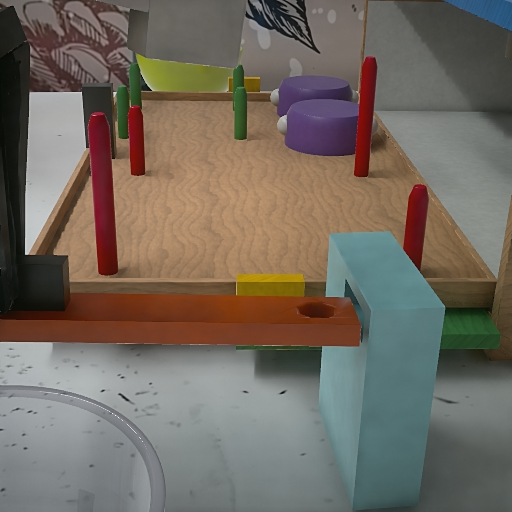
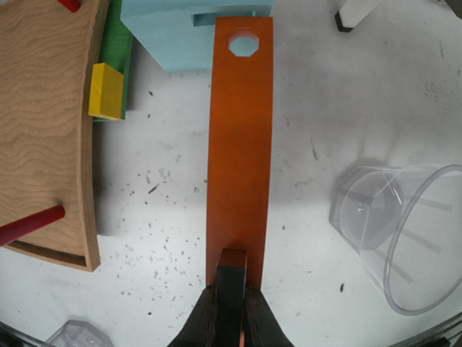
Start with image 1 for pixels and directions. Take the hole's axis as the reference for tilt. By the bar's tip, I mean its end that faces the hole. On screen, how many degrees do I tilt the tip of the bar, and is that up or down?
3°, up
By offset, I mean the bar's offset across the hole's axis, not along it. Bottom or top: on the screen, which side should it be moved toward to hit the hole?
top
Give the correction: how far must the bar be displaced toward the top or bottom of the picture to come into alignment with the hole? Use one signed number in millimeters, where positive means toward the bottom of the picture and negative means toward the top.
-4 mm
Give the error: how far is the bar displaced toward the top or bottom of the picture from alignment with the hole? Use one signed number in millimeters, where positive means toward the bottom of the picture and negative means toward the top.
+4 mm
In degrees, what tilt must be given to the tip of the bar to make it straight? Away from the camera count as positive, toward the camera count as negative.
+4°
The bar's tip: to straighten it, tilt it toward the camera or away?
Away, by 4°.
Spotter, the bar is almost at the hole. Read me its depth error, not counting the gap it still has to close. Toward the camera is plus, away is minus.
+8 mm
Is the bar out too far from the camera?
No
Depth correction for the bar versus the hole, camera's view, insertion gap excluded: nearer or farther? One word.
farther
